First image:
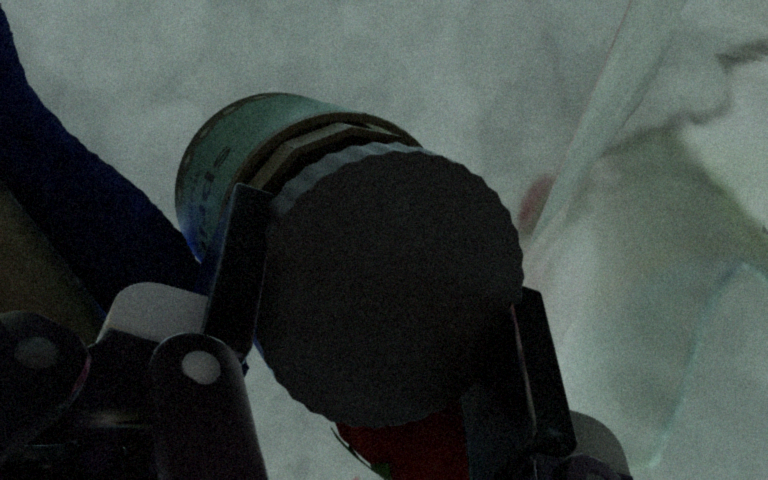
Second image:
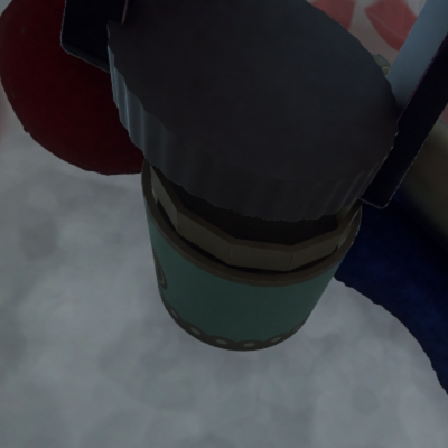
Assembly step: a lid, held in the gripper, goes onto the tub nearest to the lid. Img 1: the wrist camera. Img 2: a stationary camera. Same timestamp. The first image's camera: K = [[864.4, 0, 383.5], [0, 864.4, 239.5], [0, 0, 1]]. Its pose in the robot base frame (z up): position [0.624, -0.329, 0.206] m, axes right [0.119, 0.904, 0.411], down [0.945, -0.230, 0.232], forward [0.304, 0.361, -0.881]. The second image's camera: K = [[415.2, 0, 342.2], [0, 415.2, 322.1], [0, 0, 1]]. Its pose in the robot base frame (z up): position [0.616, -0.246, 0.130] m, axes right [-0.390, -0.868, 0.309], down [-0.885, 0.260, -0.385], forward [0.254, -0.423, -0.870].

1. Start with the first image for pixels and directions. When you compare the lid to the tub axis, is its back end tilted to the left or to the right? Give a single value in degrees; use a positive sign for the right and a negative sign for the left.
-4
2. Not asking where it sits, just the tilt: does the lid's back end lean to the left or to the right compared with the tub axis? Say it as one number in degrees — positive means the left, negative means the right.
4
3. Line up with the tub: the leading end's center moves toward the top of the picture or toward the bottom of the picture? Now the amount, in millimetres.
up, 5 mm
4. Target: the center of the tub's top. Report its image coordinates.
(356, 243)
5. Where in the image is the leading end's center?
(376, 277)
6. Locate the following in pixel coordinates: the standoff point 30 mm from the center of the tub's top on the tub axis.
(431, 289)
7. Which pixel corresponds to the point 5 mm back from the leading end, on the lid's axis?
(386, 286)
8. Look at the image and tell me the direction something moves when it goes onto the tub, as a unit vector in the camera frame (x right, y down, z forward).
[-0.41, -0.23, 0.88]
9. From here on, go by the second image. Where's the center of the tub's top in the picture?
(265, 161)
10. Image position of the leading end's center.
(260, 114)
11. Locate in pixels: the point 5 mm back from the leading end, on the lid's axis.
(265, 91)
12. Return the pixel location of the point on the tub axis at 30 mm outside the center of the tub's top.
(298, 2)
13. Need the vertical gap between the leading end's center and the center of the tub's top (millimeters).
7 mm
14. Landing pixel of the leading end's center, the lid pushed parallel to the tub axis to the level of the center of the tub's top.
(255, 142)
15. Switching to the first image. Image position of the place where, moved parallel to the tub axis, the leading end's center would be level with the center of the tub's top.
(361, 268)
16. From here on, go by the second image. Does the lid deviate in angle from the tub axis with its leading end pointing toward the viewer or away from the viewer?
toward
